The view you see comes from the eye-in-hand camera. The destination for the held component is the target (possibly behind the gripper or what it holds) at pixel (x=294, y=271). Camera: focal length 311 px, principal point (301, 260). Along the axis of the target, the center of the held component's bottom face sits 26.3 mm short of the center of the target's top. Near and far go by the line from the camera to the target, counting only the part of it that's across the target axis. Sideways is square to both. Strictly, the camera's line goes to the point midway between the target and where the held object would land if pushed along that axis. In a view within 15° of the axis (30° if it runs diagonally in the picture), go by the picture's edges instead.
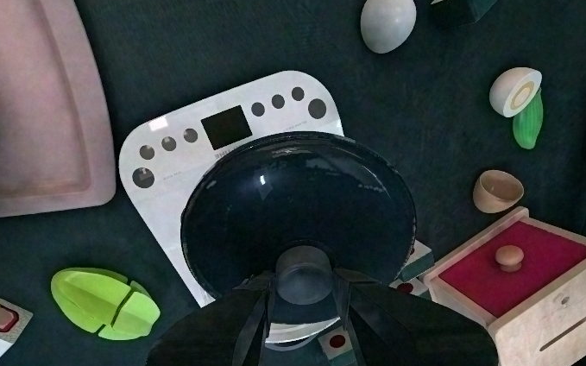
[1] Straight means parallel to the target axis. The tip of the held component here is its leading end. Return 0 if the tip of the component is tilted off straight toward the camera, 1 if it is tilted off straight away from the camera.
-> 0

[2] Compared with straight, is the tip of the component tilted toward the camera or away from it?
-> The tip is tilted 5.3° toward the camera.

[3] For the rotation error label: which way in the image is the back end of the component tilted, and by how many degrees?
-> Left, 18.4°

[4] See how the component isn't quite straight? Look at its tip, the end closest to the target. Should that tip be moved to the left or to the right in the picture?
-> Left

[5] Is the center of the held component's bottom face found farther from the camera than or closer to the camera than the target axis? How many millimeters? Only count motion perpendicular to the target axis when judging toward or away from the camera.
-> 29.3 mm closer
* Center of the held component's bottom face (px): (300, 244)
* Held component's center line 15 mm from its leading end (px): (302, 264)
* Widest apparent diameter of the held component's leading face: 231 px
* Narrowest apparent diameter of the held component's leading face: 184 px
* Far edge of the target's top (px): (332, 324)
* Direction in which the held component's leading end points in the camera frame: [-0.08, -0.66, 0.75]
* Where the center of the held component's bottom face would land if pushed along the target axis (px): (286, 226)
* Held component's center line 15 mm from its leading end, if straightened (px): (310, 257)
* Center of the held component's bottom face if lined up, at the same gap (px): (308, 293)
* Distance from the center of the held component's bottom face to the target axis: 31.3 mm
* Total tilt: 19.1°
